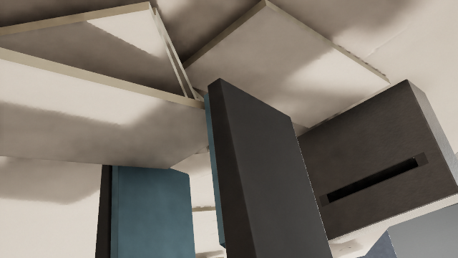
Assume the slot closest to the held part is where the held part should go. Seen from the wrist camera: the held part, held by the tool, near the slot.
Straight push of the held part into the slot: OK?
No. Tilt the held part's back end 2° toward the top of the picture and 3° further from the camera, pivoting on its leading end. Shift the held part 0.6 mm toward the bottom of the picture and 23.8 mm nearer to the camera. Then slide it straight in.

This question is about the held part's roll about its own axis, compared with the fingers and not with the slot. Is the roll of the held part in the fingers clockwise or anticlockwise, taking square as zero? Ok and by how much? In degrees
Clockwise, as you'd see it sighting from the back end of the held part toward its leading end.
Anticlockwise, 1°
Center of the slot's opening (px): [369, 181]
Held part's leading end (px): [204, 143]
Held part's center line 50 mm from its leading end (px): [51, 119]
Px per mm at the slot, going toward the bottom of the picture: 2.6
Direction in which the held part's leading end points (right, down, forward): [0.62, 0.13, 0.77]
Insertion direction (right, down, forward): [0.65, 0.18, 0.74]
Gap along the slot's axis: 66.6 mm
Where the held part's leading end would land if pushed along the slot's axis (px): [315, 168]
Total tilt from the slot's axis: 4°
